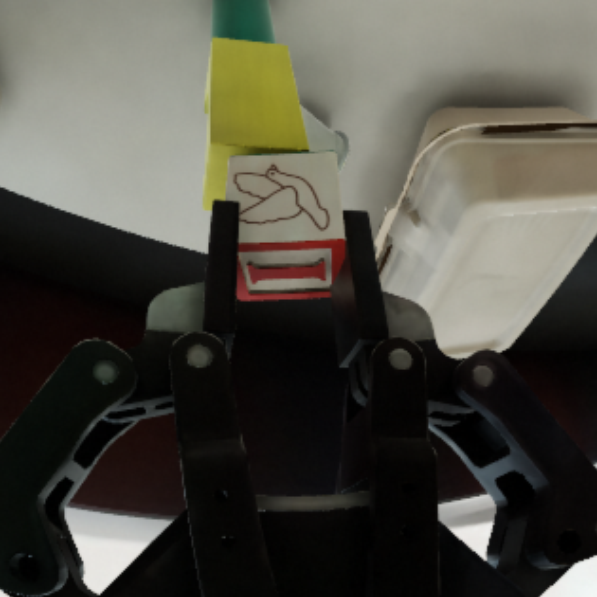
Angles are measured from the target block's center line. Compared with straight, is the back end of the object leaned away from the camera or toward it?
Away from the camera
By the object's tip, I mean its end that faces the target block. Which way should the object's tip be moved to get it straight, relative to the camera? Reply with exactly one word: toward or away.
away
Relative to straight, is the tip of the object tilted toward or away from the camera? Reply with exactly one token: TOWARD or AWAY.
TOWARD
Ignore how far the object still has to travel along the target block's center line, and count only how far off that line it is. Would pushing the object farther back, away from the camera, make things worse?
No
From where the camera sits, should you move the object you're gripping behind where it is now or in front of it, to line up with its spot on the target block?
Behind
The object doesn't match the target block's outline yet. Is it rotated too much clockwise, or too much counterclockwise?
It's rotated too much counterclockwise.
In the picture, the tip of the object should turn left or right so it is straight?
left
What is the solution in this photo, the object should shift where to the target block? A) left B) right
A
